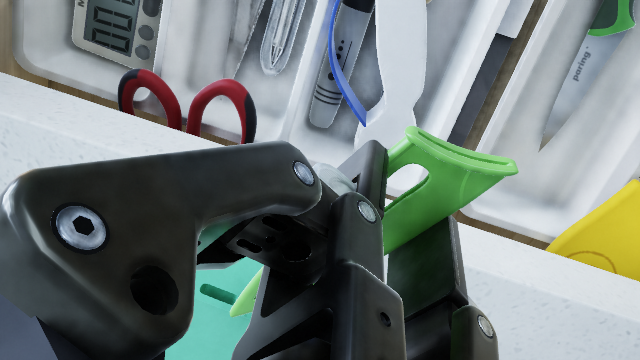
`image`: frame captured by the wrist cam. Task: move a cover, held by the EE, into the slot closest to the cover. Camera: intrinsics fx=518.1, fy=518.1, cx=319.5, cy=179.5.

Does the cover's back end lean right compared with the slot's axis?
yes
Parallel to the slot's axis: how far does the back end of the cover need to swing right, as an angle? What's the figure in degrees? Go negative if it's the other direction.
-27.5
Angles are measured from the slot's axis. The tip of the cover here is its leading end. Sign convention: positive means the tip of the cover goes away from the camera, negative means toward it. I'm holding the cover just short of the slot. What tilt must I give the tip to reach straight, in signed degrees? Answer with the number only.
-2.8
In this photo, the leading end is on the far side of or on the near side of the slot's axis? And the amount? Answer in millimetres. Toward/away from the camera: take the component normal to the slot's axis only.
near side, 18.0 mm
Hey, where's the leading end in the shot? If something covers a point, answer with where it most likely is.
(232, 312)
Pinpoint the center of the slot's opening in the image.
(219, 294)
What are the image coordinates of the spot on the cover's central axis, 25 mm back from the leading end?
(283, 280)
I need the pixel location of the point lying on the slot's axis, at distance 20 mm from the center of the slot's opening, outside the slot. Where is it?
(233, 255)
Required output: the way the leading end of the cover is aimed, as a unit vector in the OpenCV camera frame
[-0.74, 0.53, 0.40]
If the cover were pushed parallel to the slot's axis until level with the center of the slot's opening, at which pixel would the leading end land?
(224, 333)
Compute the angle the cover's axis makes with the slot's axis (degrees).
27.6 deg
